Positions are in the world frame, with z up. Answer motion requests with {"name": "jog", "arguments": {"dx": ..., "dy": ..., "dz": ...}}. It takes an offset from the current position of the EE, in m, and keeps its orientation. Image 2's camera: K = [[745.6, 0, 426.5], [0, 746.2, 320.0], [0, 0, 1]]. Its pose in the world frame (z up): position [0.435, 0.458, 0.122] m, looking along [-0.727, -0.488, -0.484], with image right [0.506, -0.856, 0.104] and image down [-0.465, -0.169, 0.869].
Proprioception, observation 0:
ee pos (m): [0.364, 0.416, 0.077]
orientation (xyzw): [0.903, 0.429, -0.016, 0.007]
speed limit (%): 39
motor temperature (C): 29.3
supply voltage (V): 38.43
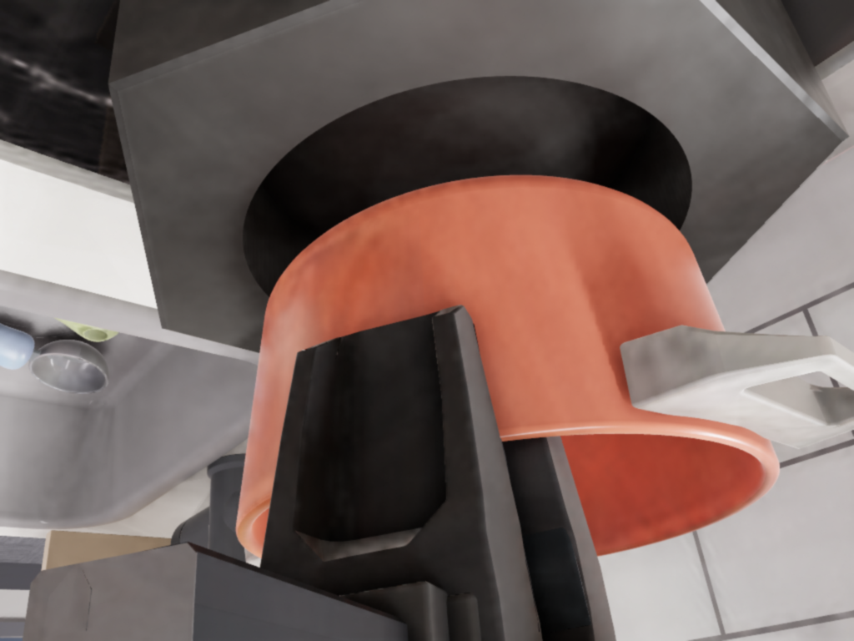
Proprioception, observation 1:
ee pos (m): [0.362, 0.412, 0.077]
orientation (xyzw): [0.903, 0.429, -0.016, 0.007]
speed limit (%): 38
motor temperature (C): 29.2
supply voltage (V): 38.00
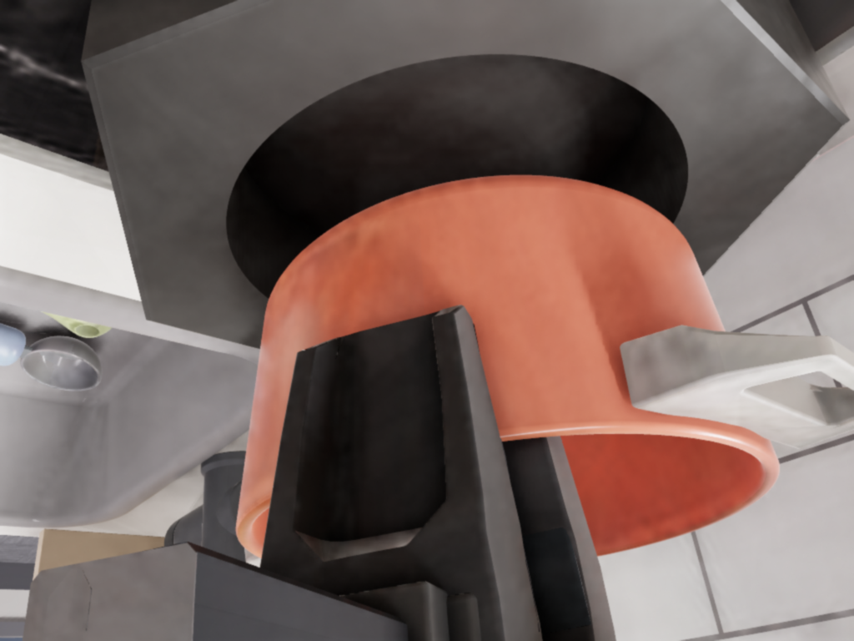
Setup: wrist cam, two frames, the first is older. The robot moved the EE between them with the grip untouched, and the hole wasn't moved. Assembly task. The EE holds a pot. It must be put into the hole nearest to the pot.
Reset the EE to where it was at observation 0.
{"name": "jog", "arguments": {"dx": 0.002, "dy": 0.004, "dz": 0.000}}
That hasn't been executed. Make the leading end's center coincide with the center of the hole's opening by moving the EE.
{"name": "jog", "arguments": {"dx": 0.007, "dy": 0.007, "dz": -0.009}}
